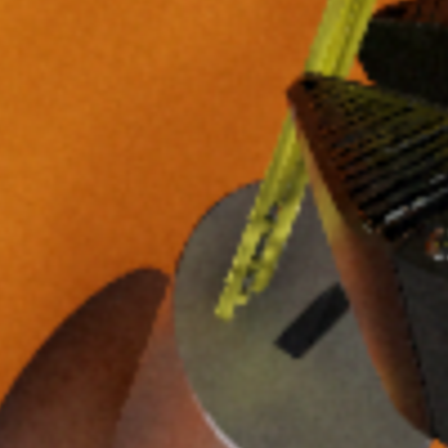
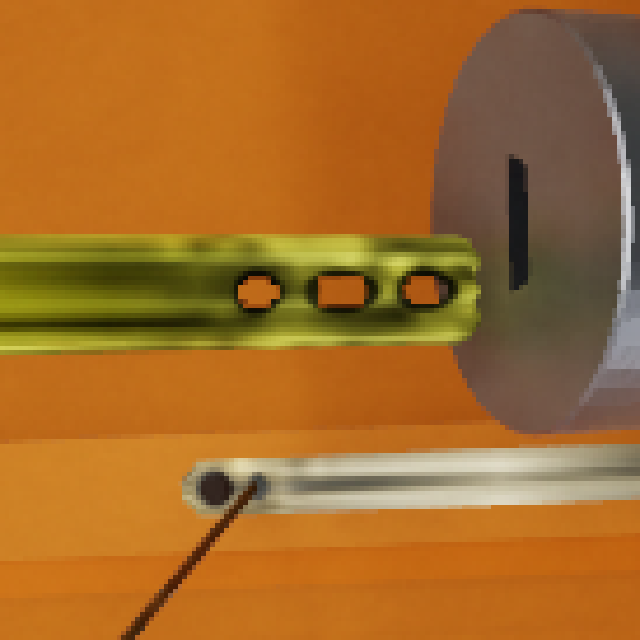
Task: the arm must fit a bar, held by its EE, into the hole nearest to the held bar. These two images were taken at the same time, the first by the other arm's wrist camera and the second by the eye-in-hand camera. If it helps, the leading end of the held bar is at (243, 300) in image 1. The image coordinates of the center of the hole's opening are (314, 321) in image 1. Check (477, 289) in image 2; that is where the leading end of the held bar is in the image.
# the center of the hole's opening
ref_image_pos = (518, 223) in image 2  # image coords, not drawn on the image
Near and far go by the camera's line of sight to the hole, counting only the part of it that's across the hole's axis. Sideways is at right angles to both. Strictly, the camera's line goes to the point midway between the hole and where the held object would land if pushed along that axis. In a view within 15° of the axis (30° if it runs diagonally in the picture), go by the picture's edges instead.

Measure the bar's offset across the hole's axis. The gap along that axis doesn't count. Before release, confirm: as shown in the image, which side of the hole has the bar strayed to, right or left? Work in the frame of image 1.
Left
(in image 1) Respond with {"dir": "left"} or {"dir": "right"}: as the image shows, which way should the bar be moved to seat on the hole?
{"dir": "right"}
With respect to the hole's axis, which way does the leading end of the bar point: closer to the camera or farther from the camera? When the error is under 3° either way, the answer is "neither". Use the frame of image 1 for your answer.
neither
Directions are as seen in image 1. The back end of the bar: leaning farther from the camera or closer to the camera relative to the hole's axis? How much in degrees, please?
1° farther
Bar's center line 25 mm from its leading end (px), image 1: (273, 220)
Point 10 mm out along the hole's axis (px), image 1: (327, 292)
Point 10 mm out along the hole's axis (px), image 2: (442, 223)
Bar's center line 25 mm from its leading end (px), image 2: (286, 291)
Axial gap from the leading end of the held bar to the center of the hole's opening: 0.6 mm
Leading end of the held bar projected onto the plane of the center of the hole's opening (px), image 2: (482, 289)
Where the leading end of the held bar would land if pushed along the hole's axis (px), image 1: (242, 302)
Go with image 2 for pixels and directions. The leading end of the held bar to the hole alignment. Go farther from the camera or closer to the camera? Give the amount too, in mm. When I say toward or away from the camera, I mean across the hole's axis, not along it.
10.1 mm closer
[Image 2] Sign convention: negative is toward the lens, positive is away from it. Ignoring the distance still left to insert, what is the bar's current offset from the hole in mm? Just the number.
10.1
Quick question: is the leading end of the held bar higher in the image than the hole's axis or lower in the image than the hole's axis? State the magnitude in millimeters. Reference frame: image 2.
8.1 mm lower
